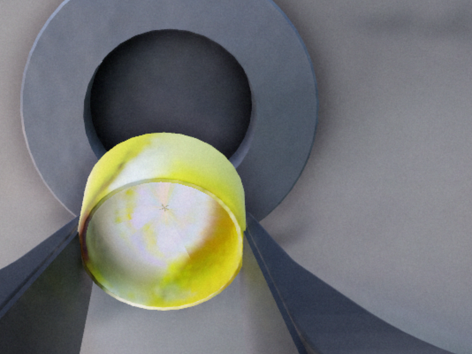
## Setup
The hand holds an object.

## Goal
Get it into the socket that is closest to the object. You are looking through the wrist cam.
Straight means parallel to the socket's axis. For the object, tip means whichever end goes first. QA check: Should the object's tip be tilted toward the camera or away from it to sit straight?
The tip should be tilted 11° away from the camera.
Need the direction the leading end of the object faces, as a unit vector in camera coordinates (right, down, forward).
[-0.01, -0.49, 0.87]
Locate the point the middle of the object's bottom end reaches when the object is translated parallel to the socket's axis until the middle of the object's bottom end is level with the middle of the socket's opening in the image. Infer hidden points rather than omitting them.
(165, 193)
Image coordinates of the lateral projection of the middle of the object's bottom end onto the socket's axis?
(170, 122)
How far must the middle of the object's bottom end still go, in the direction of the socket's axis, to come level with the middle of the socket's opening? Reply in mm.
Hard to tell when looking along the axis: about 0 to 9 mm. A look from the side would help.
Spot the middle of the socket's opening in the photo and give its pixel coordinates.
(170, 117)
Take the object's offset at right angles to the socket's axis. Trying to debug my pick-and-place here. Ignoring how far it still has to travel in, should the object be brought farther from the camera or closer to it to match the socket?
Closer
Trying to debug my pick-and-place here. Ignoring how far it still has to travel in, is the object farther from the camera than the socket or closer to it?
Farther
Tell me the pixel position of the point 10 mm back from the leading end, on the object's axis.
(163, 225)
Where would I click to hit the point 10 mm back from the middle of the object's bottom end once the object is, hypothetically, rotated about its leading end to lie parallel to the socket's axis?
(163, 218)
